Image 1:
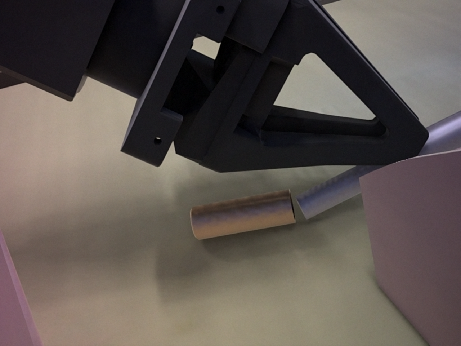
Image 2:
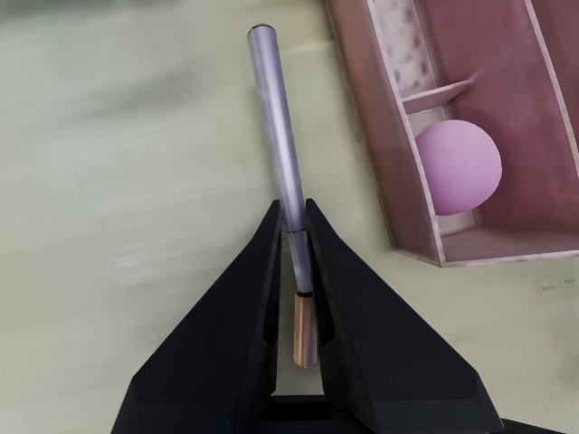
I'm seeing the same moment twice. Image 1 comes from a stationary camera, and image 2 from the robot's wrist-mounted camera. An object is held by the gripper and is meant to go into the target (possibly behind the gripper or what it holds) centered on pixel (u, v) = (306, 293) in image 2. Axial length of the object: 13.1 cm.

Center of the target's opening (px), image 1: [292, 205]
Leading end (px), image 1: [300, 208]
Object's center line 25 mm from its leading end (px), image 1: [359, 179]
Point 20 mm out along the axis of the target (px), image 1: [344, 196]
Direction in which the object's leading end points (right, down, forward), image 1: [-0.90, 0.44, 0.02]
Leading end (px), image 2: [306, 287]
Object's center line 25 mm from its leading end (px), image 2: [299, 248]
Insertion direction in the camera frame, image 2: [-0.02, 1.00, -0.01]
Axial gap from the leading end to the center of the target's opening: 2.9 mm
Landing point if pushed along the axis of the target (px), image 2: [306, 292]
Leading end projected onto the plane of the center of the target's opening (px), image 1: [293, 209]
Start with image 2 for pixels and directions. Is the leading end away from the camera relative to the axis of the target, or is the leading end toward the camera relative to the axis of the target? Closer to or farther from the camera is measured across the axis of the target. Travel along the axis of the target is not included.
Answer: Away
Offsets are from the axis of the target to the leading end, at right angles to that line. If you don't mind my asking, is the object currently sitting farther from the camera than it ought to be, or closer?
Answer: farther
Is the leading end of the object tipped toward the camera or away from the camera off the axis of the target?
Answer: Away
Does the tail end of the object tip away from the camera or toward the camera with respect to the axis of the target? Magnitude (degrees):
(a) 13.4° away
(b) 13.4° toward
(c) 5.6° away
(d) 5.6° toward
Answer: b
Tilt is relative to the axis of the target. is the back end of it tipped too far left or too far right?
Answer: left
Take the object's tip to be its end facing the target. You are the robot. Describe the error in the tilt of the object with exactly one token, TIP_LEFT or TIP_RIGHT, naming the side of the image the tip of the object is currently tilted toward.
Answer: TIP_RIGHT
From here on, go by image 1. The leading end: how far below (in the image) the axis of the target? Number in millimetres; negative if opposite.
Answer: 1.4
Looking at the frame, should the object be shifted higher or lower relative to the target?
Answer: Higher
